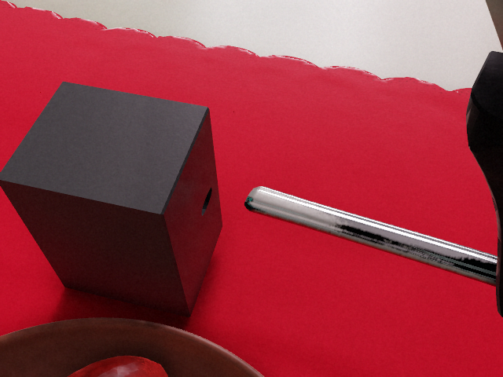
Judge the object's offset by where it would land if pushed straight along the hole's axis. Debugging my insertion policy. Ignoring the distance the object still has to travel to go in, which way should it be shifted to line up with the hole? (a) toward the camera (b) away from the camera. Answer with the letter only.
b
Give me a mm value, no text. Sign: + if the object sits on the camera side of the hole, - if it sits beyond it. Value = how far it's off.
4.2
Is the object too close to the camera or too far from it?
Too close
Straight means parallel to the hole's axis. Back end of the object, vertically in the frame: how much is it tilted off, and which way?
6°, down
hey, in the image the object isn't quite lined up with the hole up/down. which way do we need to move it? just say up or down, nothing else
down
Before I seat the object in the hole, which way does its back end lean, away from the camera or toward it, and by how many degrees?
Toward the camera, by 15 degrees.
